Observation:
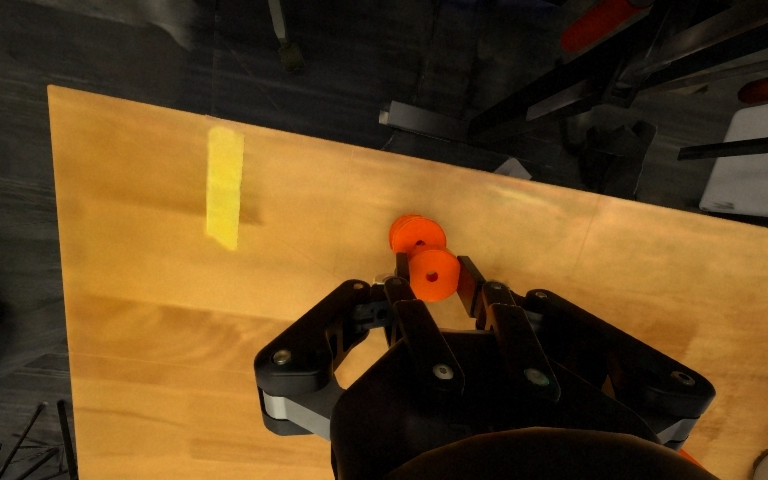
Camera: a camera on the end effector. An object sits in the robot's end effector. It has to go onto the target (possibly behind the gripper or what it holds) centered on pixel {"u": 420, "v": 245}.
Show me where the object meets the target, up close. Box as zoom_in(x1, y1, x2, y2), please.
zoom_in(350, 210, 530, 390)
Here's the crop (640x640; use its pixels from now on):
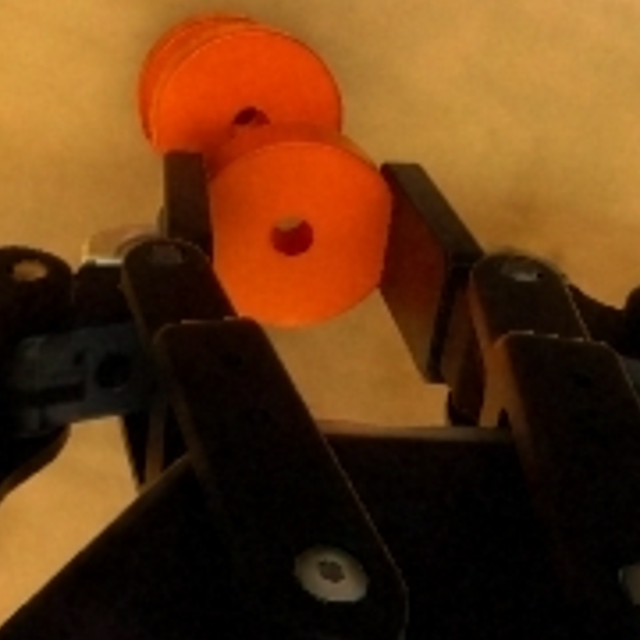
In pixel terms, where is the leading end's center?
[286, 211]
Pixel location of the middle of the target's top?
[250, 124]
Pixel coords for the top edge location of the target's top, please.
[253, 28]
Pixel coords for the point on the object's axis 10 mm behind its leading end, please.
[293, 237]
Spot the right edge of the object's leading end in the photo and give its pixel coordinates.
[386, 214]
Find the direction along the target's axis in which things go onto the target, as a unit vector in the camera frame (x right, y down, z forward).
[-0.06, -0.22, 0.97]
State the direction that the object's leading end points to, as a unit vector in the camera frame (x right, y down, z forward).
[0.03, -0.35, 0.94]
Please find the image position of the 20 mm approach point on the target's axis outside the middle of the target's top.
[272, 151]
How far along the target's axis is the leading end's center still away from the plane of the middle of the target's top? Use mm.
10.4 mm
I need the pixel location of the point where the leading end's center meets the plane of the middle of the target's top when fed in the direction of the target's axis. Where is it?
[273, 194]
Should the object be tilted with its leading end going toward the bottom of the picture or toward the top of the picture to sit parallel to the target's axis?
down
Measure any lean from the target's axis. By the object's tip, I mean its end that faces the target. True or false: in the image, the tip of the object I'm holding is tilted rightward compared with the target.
True
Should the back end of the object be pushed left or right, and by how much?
Right, 5°
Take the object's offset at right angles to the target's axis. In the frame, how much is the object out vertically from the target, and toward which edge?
14.2 mm, toward the bottom edge
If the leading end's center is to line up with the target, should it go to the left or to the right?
left
